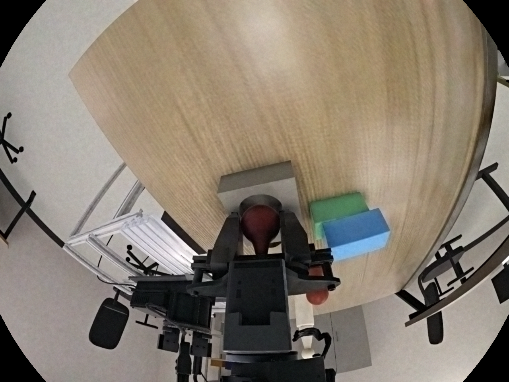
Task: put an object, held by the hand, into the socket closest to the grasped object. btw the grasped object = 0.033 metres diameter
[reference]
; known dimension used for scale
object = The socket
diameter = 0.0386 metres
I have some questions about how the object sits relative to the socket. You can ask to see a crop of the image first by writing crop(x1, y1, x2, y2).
crop(200, 170, 300, 270)
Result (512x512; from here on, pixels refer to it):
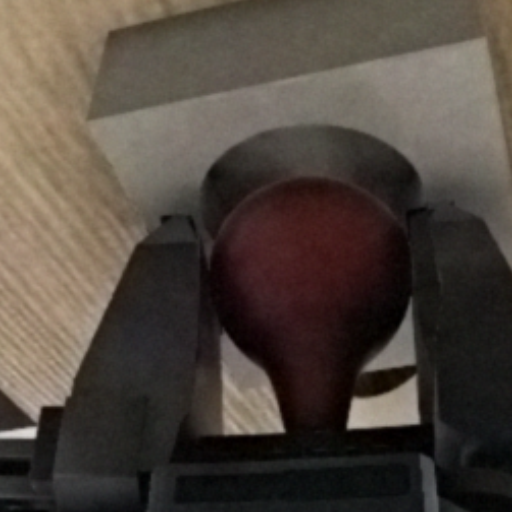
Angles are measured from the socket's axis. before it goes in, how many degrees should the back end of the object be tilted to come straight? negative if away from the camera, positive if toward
-3°
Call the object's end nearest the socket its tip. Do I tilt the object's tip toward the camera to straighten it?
Yes.
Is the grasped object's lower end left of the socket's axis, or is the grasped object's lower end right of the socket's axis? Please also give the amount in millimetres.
0.3 mm left
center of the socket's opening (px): [312, 208]
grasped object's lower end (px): [310, 236]
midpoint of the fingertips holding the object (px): [310, 252]
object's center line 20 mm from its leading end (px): [312, 327]
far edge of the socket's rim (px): [312, 279]
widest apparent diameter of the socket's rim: 226 px
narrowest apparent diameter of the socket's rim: 154 px
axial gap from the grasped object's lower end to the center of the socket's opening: 4.9 mm
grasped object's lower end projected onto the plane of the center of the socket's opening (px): [310, 215]
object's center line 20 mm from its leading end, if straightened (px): [310, 332]
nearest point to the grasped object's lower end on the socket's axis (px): [312, 229]
